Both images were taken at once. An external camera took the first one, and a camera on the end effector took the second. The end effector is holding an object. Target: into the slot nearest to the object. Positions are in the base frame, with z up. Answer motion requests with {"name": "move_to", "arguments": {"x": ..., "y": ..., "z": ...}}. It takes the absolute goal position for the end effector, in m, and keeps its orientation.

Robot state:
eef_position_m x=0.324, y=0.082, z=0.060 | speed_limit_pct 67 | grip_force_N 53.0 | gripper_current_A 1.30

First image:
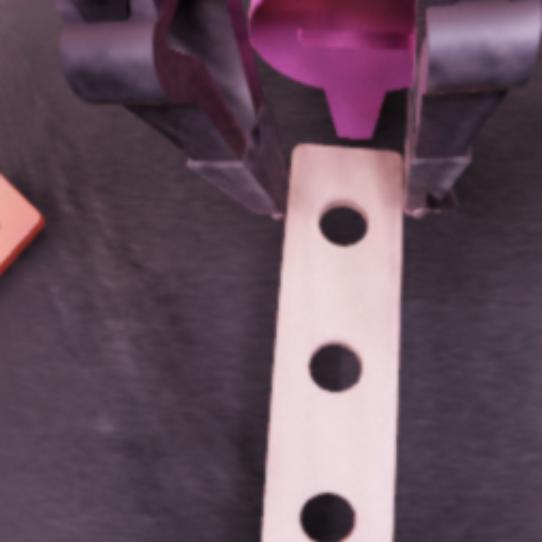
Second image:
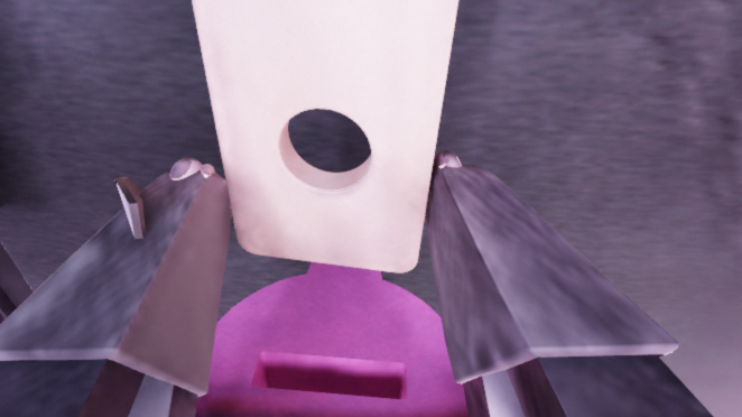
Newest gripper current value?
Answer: 1.30 A

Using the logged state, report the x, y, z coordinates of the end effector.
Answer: x=0.324, y=0.082, z=0.060
